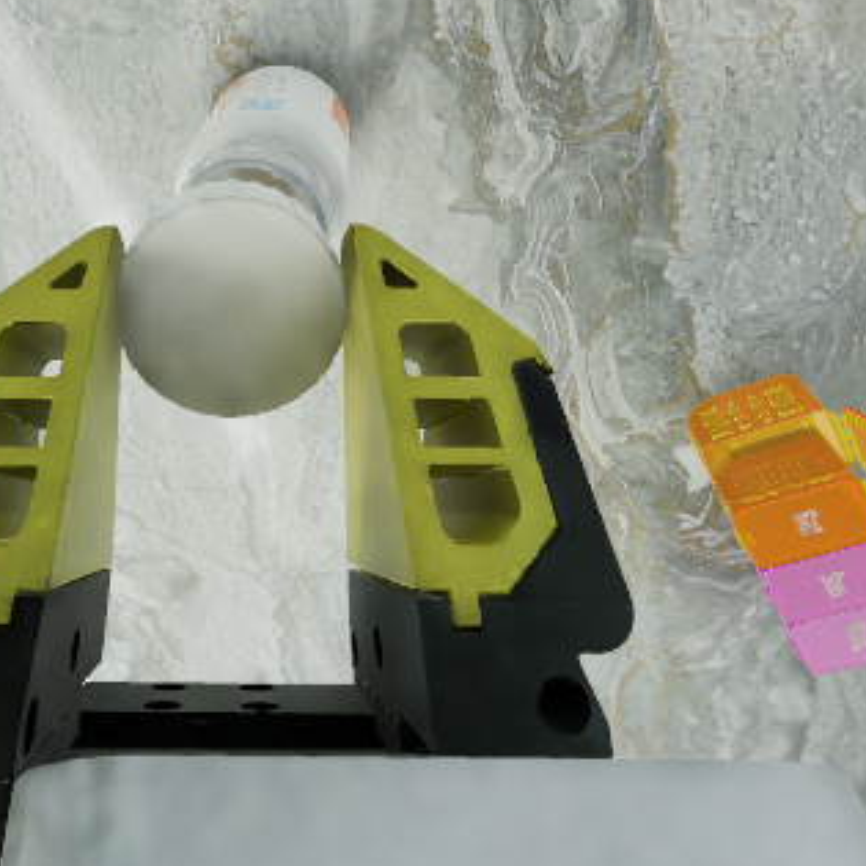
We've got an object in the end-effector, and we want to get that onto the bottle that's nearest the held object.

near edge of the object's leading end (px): [260, 183]
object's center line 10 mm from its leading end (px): [231, 302]
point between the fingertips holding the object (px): [231, 234]

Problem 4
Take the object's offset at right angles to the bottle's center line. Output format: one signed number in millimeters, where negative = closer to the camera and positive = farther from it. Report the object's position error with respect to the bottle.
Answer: -1.9

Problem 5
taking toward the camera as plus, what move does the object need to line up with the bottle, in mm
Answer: -1.9 mm

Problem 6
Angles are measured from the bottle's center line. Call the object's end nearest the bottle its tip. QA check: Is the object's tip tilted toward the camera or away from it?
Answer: The tip is tilted 13° away from the camera.

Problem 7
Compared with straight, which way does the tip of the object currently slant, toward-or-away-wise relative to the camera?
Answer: Away from the camera
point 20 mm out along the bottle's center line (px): [236, 273]
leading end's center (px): [231, 286]

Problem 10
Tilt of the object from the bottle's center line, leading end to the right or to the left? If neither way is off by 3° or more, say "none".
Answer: left

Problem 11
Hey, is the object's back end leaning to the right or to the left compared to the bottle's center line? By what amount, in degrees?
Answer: right, 5°
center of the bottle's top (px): [248, 233]
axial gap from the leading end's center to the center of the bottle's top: 28.7 mm
